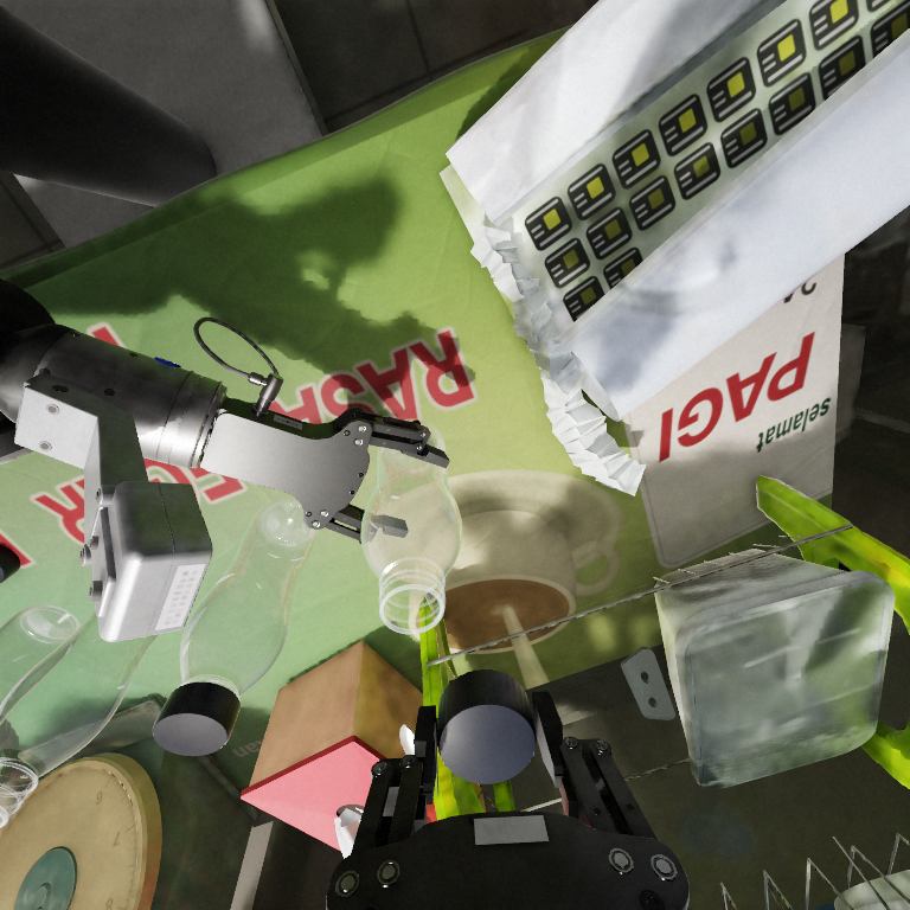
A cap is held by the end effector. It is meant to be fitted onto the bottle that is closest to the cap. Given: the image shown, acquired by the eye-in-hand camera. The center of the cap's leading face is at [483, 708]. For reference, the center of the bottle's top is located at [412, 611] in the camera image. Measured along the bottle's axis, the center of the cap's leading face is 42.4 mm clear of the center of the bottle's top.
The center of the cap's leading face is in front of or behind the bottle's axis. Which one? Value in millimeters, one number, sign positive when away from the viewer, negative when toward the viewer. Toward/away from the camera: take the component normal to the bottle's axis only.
18.9
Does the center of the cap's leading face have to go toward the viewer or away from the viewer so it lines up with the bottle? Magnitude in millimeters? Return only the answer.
18.9 mm toward
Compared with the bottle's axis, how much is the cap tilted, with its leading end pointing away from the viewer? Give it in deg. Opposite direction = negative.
13.3
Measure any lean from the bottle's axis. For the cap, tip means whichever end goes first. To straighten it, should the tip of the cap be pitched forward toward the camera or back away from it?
The tip should be pitched forward toward the camera.
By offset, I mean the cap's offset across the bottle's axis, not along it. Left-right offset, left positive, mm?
-29.2 mm
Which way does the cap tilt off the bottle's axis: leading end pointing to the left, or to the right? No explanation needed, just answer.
right
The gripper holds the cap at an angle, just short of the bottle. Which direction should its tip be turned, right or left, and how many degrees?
Left, 4.1 degrees
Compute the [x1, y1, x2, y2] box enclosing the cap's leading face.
[438, 669, 528, 746]
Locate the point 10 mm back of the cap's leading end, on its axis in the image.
[485, 728]
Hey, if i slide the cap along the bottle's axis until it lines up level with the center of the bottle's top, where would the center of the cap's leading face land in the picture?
[470, 631]
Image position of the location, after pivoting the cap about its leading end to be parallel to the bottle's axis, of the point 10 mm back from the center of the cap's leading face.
[487, 732]
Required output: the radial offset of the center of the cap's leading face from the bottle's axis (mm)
34.8
